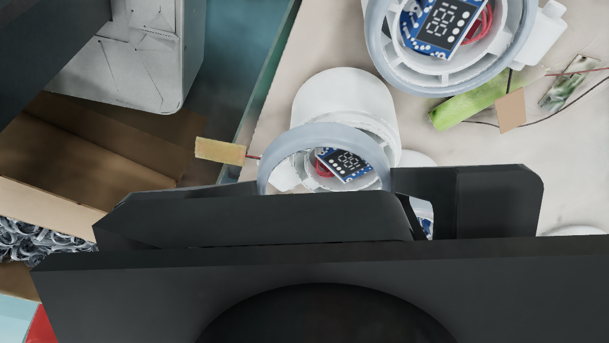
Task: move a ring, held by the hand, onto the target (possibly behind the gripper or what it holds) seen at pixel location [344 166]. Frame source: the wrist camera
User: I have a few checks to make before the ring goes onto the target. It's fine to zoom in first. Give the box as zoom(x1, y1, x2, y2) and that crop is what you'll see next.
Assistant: zoom(150, 0, 430, 280)
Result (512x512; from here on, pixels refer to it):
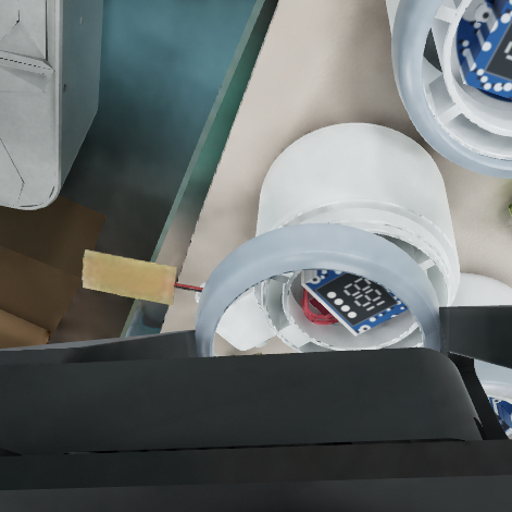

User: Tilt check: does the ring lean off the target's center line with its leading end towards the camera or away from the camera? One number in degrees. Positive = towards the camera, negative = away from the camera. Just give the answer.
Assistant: -8

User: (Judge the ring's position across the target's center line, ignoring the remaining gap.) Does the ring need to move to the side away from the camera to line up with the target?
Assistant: Yes

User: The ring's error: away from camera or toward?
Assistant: Toward the camera.
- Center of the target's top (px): (355, 304)
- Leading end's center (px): (317, 329)
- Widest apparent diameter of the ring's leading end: 244 px
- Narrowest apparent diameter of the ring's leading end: 194 px
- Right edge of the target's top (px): (452, 302)
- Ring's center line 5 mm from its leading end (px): (317, 342)
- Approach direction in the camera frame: [0.04, -0.70, 0.71]
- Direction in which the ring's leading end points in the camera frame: [0.04, -0.59, 0.81]
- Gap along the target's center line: 1.78 cm
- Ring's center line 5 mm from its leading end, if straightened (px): (317, 344)
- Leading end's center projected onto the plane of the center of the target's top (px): (317, 281)
